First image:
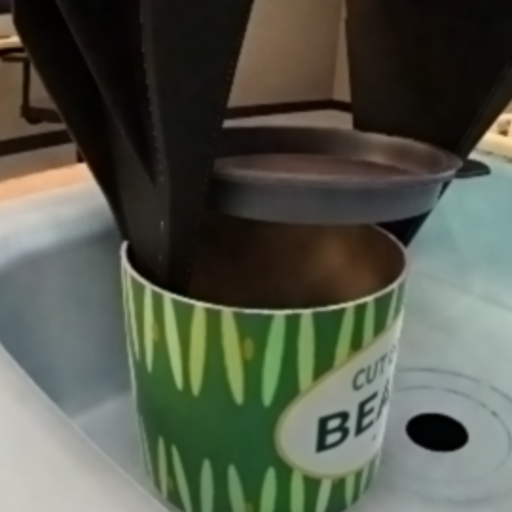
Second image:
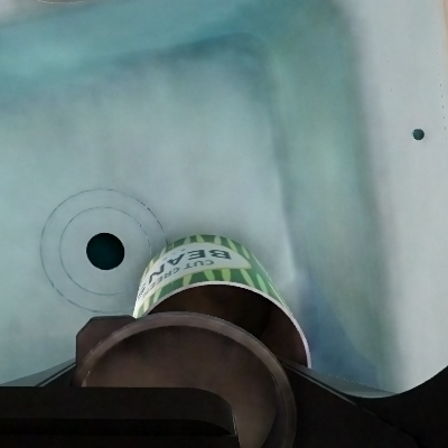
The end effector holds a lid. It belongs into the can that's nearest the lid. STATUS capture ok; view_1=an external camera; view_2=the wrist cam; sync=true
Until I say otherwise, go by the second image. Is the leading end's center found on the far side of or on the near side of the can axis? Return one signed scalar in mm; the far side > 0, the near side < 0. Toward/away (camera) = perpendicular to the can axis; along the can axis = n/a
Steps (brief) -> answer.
The second image: leading end at (179, 397), can at (216, 370)
The first image: leading end at (308, 186), can at (266, 244)
Let g be the gap along the axis, d the offset away from the second image's camera, and s the offset to the right in the second image
s ≈ -12.4 mm
In the second image it looks 6.2 mm out along the axis: 0.55 g + 0.83 d + 0.06 s = 6.2
In the first image it looks 13.2 mm out along the axis: 0.93 g + 0.28 d - 0.24 s = 13.2
Solving: g = 10.6 mm, d = 1.4 mm
Answer: 1.4

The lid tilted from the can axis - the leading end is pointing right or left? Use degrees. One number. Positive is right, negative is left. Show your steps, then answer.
Leading end at (179, 397)
10 mm back along its center line: (179, 423)
If it were straight, that would be at (179, 421)
The difference has a component of 0.5 px left
At about 3.55 px/mm, that's 0.5 / 3.55 = 0.1 mm
Its back end leans asin(0.1 / 10) = 1° that way, so its leading end points right
Answer: 1

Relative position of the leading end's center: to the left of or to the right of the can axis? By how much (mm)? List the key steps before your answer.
Leading end at (179, 397), can at (216, 370)
Gap along the axis ≈ 10.7 mm
Pushed straight in, it lands at (179, 376)
Its miss has a component of 37.6 px left
Scale that way ≈ 3.03 px/mm
Offset = 37.6 / 3.03 = 12.4 mm
Answer: Left, 12.4 mm

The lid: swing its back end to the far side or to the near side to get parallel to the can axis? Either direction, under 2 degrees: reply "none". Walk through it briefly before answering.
If it were straight, the lid would be seen about 36° from end-on
It's seen about 39° from end-on
Its back end leans 39 - 36 = 3° to the far side, so its leading end points to the near side
Answer: Near side

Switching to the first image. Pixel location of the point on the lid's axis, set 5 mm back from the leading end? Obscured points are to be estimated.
(309, 164)

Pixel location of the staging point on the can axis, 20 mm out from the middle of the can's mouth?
(271, 152)

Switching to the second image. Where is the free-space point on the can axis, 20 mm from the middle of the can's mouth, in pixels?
(223, 413)

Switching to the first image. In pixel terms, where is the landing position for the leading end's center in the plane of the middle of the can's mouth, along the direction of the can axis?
(304, 231)
